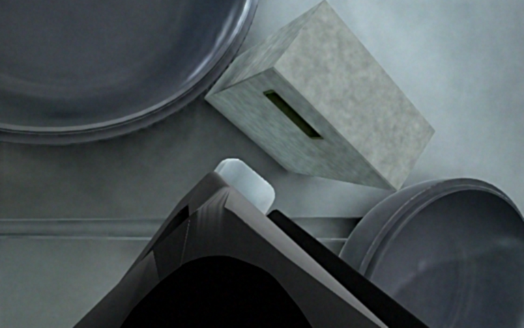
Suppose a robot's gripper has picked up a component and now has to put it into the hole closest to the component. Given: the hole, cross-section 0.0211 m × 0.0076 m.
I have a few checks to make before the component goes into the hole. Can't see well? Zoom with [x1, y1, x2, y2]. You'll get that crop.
[200, 70, 340, 210]
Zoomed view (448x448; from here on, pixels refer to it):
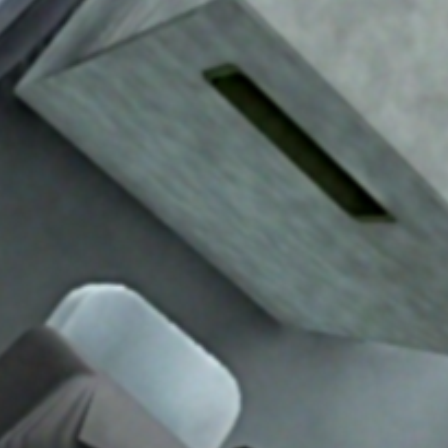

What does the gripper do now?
Swing the component's tail end 5° farther from the camera, pivoting on its leading end. Then guide it straight in.

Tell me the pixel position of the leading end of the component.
(171, 330)

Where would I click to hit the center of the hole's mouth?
(299, 148)

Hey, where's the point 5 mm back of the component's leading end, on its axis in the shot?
(142, 373)

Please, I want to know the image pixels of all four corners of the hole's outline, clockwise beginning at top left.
(207, 80), (240, 70), (390, 215), (350, 215)

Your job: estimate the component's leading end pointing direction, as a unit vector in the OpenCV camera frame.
[0.54, -0.80, 0.28]

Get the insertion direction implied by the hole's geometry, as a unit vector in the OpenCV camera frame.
[0.58, -0.80, 0.19]

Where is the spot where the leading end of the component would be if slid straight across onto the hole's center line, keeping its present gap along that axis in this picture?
(167, 328)

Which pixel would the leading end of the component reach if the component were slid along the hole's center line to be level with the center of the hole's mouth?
(303, 149)
